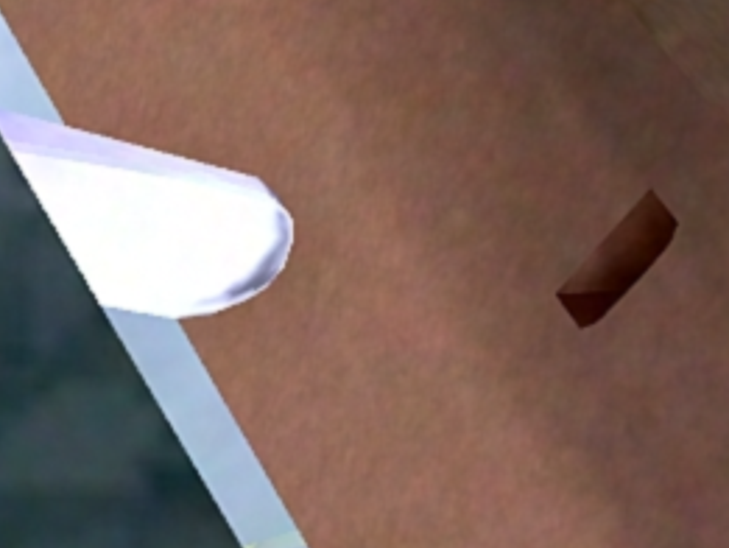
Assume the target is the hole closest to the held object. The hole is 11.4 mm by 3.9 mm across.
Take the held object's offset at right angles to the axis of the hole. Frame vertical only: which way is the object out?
Toward the top
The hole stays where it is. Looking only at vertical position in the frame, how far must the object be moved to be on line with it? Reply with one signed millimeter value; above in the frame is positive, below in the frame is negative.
-0.9 mm
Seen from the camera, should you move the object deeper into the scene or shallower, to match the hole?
Shallower
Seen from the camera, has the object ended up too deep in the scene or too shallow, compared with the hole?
Too deep
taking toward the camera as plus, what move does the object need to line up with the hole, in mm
+5.8 mm
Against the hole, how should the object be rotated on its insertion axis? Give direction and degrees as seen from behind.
Clockwise 2.1°
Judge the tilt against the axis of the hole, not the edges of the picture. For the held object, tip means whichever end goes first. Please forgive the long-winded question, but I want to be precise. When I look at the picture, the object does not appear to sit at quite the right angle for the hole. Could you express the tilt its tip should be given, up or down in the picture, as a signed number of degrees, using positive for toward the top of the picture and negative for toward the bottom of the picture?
+8.2°
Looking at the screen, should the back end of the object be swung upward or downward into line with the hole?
downward
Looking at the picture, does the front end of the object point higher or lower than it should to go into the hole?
lower
